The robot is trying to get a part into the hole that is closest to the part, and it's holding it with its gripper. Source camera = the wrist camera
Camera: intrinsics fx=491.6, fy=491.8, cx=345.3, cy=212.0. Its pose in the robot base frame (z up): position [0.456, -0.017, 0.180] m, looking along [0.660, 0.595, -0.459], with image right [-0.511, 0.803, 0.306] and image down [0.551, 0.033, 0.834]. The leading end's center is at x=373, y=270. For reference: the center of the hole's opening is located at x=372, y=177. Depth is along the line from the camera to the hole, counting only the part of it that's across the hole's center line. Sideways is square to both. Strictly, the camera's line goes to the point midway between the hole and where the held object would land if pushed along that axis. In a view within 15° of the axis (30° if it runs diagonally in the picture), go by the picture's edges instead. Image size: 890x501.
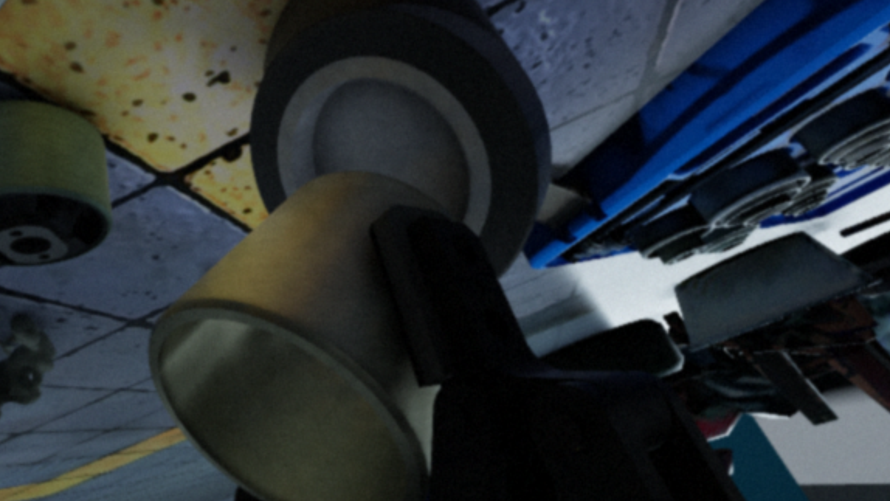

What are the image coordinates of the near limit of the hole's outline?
x=438, y=110
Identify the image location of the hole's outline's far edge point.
x=321, y=230
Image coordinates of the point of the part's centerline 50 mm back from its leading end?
x=296, y=392
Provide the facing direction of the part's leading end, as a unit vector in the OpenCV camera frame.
[0.41, -0.48, 0.78]
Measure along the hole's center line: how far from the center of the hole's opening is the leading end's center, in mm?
28.7 mm
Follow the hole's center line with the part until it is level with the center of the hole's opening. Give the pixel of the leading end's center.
x=409, y=231
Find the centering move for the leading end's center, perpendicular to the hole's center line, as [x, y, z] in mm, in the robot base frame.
[-4.9, -12.0, -19.2]
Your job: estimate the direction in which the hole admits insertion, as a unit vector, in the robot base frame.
[0.05, 0.84, -0.54]
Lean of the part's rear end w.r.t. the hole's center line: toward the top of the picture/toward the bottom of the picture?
Down
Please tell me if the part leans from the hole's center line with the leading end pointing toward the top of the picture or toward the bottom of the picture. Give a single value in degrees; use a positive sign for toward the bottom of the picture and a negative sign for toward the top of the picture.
-7
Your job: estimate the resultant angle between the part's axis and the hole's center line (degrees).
7 degrees
